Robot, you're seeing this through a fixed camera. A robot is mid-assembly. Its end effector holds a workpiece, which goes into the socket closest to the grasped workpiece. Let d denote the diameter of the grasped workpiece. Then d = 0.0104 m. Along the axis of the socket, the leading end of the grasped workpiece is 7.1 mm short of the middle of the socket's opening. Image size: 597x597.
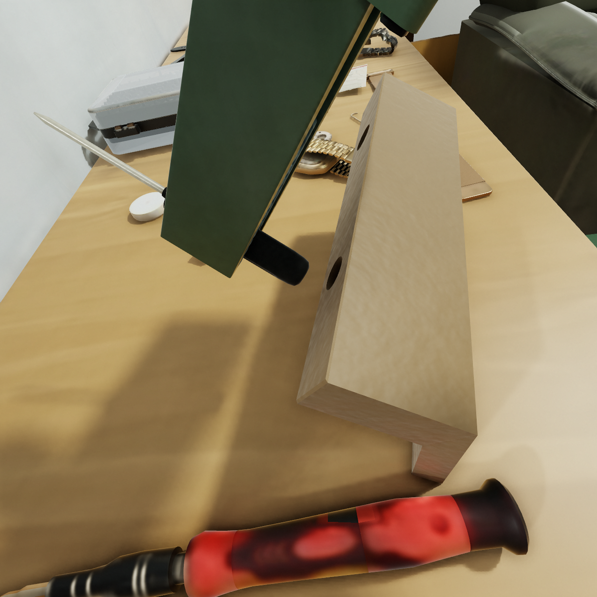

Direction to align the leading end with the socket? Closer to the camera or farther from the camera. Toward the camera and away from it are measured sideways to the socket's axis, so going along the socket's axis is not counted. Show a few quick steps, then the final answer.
Leading end at [303, 275], socket at [333, 273]
Gap along the axis ≈ 7.1 mm
Pushed straight in, it lands at [323, 283]
Its miss has a component of 5.7 px farther from the camera
Scale that way ≈ 0.67 px/mm
Offset = 5.7 / 0.67 = 8.5 mm
Answer: closer
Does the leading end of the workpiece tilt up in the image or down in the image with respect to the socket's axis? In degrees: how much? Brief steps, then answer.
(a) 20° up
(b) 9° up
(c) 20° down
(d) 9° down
Leading end at [303, 275]
50 mm back along its center line: [164, 191]
If it were straight, that would be at [151, 214]
The difference has a component of 26.7 px up in the image
At about 3.31 px/mm, that's 26.7 / 3.31 = 8.1 mm
Its tail end leans asin(8.1 / 50) = 9° that way, so its leading end points down in the image
Answer: d
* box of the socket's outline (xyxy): [326, 256, 342, 290]
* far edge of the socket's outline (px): [330, 272]
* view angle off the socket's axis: 77°
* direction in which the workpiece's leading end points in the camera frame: [0.85, 0.51, 0.13]
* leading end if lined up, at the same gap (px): [312, 264]
